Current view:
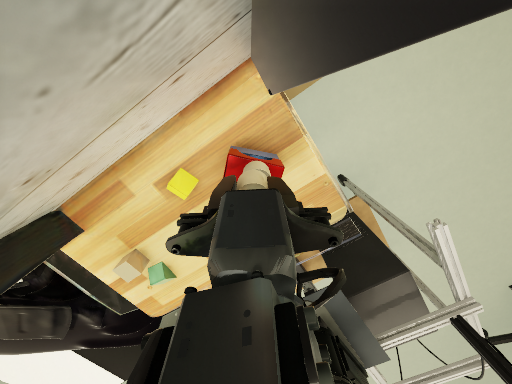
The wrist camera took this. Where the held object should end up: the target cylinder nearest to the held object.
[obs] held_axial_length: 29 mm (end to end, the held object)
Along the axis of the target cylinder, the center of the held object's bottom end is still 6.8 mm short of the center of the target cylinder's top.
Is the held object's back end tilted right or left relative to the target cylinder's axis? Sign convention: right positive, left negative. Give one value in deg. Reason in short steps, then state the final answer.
Leading end at [253, 184]
10 mm back along its center line: [253, 189]
If it were straight, that would be at [253, 189]
The difference has a component of 0.2 px left
At about 1.2 px/mm, that's 0.2 / 1.2 = 0.2 mm
Its back end leans asin(0.2 / 10) = 1° that way, so its leading end points right
Final answer: -1

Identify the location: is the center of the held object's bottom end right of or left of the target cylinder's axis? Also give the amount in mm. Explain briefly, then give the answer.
Leading end at [253, 184], target cylinder at [257, 183]
Gap along the axis ≈ 6.8 mm
Pushed straight on, it lands at [253, 182]
Its miss has a component of 4.0 px left
Scale that way ≈ 1.1 px/mm
Offset = 4.0 / 1.1 = 3.6 mm
Final answer: Left, 3.6 mm

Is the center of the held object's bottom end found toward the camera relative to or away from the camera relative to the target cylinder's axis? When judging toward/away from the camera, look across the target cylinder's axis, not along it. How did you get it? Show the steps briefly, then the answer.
Leading end at [253, 184], target cylinder at [257, 183]
Gap along the axis ≈ 6.8 mm
Pushed straight on, it lands at [253, 182]
Its miss has a component of 2.2 px toward the camera
Scale that way ≈ 1.03 px/mm
Offset = 2.2 / 1.03 = 2.1 mm
Final answer: Toward

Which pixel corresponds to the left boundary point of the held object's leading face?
[237, 185]

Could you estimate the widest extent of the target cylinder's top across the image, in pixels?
31 px

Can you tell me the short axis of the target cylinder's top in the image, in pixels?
29 px

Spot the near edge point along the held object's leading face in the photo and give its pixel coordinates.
[252, 169]

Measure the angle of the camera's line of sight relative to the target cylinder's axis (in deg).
21°
